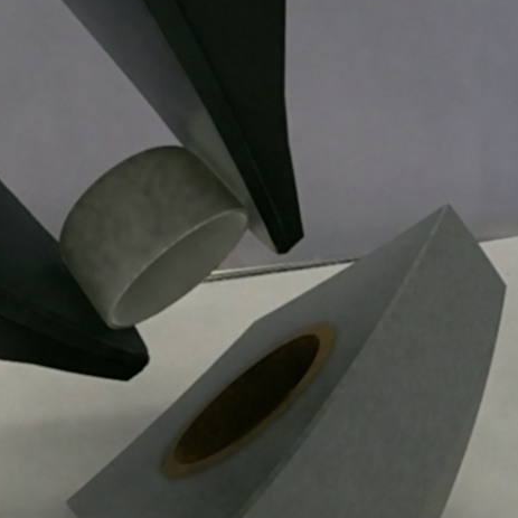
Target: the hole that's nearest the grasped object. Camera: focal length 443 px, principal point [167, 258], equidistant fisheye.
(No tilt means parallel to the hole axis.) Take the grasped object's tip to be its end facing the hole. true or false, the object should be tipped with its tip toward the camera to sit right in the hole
false
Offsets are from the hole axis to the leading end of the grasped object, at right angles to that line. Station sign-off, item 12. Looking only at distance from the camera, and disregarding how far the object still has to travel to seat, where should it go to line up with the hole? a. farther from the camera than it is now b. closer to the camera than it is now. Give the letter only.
a
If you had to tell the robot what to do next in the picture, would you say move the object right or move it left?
I'd say move it left.
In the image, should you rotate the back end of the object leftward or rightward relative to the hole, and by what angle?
Leftward, 2°
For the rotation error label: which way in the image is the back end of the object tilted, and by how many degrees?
Right, 2°
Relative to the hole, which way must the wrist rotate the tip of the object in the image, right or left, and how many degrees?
Right, 2 degrees
